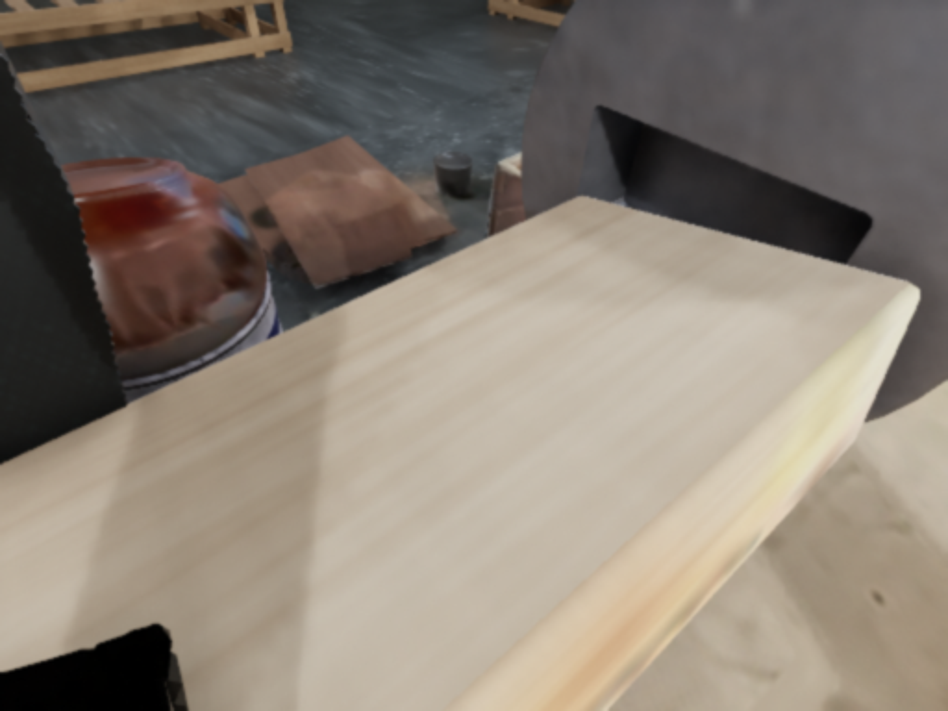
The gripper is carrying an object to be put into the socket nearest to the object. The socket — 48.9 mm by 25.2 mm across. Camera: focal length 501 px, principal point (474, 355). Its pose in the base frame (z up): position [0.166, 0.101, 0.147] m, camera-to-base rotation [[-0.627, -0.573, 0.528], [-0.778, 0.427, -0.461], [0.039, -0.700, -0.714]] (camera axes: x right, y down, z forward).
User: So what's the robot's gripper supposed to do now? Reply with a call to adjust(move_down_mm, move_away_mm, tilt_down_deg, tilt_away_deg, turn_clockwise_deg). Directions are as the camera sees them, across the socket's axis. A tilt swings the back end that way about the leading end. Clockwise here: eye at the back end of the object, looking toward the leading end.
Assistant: adjust(-12.1, 6.8, -1, -3, 13)
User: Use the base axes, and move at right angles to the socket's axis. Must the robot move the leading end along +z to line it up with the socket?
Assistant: Yes
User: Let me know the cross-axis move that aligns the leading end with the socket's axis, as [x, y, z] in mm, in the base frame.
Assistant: [13.9, 0.0, 0.9]
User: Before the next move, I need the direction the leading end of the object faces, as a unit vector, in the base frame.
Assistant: [-0.02, -1.00, 0.06]
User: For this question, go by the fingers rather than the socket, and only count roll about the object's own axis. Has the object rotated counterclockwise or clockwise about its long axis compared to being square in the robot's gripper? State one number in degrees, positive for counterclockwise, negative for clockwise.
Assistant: 0
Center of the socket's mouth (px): (685, 222)
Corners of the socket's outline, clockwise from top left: (595, 102), (877, 217), (784, 353), (570, 225)
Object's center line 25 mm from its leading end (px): (582, 382)
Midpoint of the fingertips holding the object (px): (144, 697)
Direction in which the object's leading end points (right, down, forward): [0.79, -0.46, 0.41]
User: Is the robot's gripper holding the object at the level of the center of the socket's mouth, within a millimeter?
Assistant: No
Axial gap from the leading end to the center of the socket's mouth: 15.7 mm
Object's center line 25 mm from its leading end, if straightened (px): (586, 377)
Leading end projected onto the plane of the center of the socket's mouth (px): (757, 264)
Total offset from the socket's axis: 13.9 mm
